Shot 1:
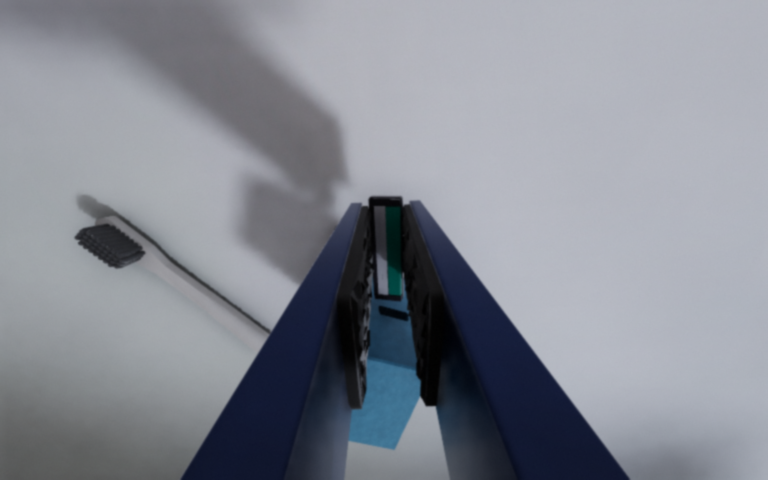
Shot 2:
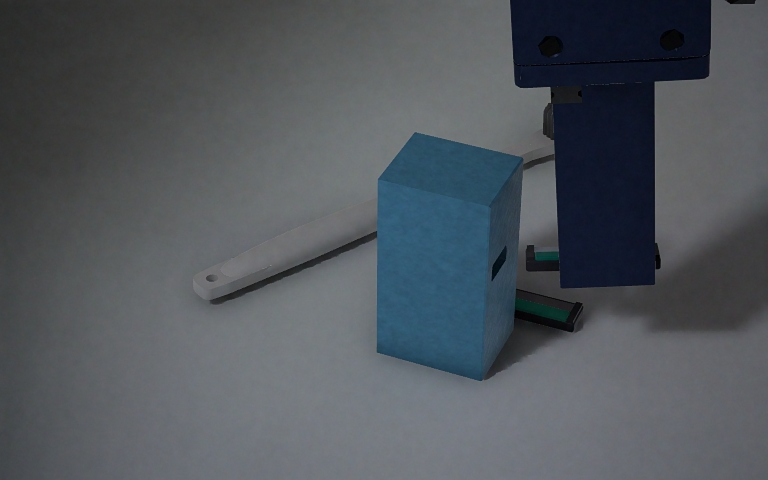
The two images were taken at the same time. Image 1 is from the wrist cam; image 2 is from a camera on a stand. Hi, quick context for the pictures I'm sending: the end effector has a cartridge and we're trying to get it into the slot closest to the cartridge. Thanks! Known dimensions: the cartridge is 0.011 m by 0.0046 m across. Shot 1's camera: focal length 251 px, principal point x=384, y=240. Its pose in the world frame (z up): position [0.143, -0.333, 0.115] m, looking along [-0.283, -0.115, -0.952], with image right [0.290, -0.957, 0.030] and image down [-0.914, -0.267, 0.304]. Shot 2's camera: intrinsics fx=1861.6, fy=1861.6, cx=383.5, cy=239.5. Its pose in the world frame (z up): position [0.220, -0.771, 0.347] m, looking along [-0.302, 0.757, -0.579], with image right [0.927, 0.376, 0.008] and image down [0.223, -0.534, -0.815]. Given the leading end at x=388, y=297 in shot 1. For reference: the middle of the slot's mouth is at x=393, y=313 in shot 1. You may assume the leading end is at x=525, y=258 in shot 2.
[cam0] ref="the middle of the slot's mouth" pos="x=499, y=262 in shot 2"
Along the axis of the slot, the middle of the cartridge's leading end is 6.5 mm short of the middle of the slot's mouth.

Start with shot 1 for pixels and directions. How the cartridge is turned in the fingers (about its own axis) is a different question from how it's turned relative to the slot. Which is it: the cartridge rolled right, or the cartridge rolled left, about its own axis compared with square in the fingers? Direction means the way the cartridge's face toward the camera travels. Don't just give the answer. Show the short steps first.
Across its leading end, its midline runs from x=374, y=295 to x=403, y=298
Square in the fingers, that would run from x=374, y=297 to x=403, y=296
So it's rolled about 14° left
Answer: left
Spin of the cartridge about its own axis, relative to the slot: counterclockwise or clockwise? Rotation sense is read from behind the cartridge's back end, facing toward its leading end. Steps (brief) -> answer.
Across its leading end, its midline runs from x=374, y=295 to x=403, y=298
Matched to the slot, that would run from x=374, y=298 to x=403, y=296
So it's rolled about 15° clockwise
Answer: clockwise
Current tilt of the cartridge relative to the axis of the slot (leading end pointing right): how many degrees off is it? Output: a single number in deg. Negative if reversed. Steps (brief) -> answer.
Leading end at x=388, y=297
30 mm back along its center line: x=386, y=221
If it were straight, that would be at x=416, y=223
The difference has a component of 28.2 px left
At about 2.94 px/mm, that's 28.2 / 2.94 = 9.6 mm
Its back end leans asin(9.6 / 30) = 19° that way, so its leading end points right
Answer: 19
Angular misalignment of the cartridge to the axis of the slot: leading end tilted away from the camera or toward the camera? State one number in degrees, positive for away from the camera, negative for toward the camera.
9
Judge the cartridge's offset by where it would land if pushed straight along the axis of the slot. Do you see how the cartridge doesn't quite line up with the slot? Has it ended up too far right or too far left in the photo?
It's ended up too far left.
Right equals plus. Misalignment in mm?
-3.9 mm
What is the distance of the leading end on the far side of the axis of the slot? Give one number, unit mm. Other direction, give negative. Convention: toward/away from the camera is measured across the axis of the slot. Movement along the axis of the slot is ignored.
-1.8
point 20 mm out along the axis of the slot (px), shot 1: x=411, y=268
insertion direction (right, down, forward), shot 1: [-0.31, 0.91, 0.28]
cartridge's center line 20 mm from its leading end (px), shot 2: x=595, y=257
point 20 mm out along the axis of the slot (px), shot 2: x=565, y=279
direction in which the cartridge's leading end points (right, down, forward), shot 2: [-1.00, 0.02, 0.08]
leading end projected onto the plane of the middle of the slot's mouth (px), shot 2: x=504, y=253
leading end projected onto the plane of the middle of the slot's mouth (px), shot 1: x=383, y=311
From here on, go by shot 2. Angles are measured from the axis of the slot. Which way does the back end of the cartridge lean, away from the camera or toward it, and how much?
Away from the camera, 14 degrees.
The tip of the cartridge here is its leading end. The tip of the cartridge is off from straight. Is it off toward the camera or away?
toward
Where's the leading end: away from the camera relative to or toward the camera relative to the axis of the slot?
away
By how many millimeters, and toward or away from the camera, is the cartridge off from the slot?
2.9 mm away from the camera.
